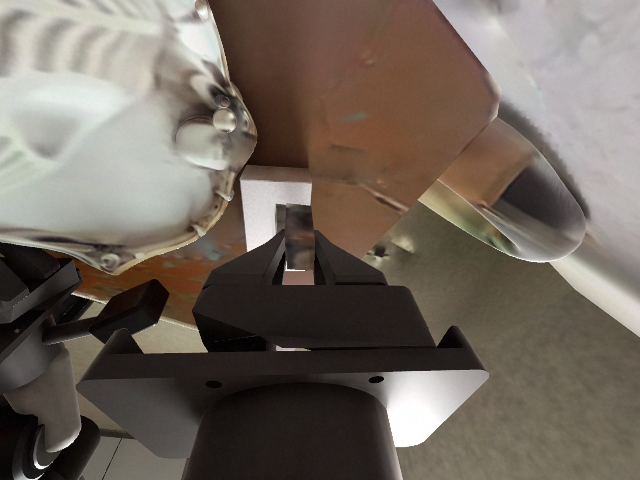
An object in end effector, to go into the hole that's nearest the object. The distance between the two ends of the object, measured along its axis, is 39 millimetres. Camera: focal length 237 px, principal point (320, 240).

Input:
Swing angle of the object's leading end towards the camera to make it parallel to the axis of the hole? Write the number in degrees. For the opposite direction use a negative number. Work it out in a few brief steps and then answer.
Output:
Leading end at (298, 221)
30 mm back along its center line: (300, 243)
If it were straight, that would be at (300, 244)
The difference has a component of 1.3 px towards the camera
At about 1.3 px/mm, that's 1.3 / 1.3 = 1.0 mm
Its back end leans asin(1.0 / 30) = 2° that way, so its leading end points away from the camera
Answer: 2
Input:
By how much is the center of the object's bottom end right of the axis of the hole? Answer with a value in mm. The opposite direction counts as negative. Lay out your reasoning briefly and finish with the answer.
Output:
Leading end at (298, 221), hole at (288, 222)
Gap along the axis ≈ 13.8 mm
Pushed straight in, it lands at (297, 212)
Its miss has a component of 9.7 px right
Scale that way ≈ 1.27 px/mm
Offset = 9.7 / 1.27 = 7.6 mm
Answer: 7.6
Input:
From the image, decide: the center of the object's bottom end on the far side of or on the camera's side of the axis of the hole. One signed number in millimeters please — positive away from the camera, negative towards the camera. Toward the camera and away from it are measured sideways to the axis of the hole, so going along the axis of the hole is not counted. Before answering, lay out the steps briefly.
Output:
Leading end at (298, 221), hole at (288, 222)
Gap along the axis ≈ 13.8 mm
Pushed straight in, it lands at (297, 212)
Its miss has a component of 9.8 px towards the camera
Scale that way ≈ 1.12 px/mm
Offset = 9.8 / 1.12 = 8.8 mm
Answer: -8.8
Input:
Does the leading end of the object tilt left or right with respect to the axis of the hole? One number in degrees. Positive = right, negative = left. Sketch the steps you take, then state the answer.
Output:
Leading end at (298, 221)
30 mm back along its center line: (300, 243)
If it were straight, that would be at (300, 244)
The difference has a component of 0.2 px right
At about 1.6 px/mm, that's 0.2 / 1.6 = 0.1 mm
Its back end leans asin(0.1 / 30) = 0° that way
Answer: 0
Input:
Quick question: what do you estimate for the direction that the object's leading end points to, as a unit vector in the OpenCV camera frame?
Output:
[-0.11, -0.53, 0.84]
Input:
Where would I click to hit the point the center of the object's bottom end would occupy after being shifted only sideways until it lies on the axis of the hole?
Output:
(288, 231)
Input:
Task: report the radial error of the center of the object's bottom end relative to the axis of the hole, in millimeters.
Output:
11.7
